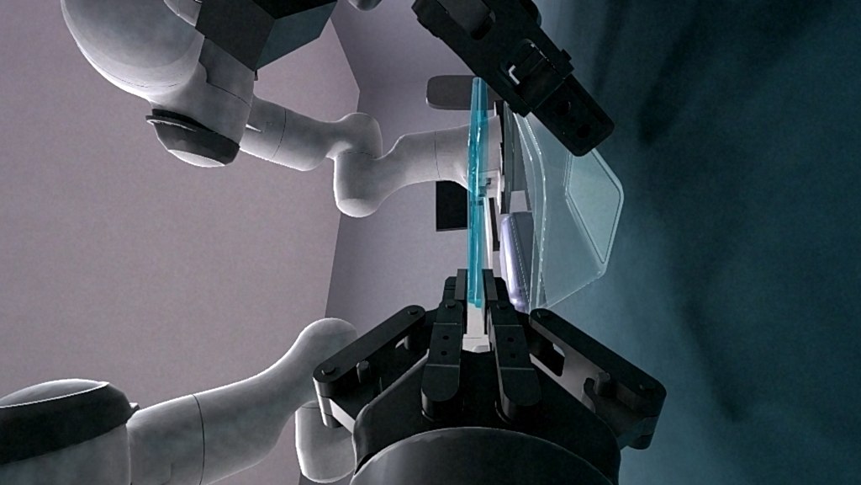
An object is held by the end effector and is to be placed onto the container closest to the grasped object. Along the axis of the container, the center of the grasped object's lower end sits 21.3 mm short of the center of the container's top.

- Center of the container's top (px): x=515, y=197
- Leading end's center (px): x=483, y=186
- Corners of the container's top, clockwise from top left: x=504, y=84, x=538, y=175, x=529, y=329, x=505, y=207
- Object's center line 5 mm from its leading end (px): x=476, y=186
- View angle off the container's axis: 84°
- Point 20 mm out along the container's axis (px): x=486, y=200
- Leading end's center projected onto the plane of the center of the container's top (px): x=515, y=183
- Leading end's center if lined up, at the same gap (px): x=484, y=200

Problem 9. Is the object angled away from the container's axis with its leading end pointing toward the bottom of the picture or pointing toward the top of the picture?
Down

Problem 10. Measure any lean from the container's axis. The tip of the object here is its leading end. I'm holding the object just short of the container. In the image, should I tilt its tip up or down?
Up

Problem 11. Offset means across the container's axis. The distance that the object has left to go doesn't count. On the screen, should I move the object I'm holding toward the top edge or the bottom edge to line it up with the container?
bottom

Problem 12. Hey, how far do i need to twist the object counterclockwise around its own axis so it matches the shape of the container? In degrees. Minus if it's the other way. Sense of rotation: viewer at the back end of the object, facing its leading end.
-1

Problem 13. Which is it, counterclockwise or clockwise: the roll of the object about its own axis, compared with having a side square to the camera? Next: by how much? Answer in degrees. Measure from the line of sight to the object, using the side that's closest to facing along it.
29° clockwise

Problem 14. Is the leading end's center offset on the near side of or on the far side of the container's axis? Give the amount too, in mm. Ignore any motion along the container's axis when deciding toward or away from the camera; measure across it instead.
Can't tell exactly from this view: probably between 16 mm to the near side and 9 mm to the far side. A closer look or another angle would help.
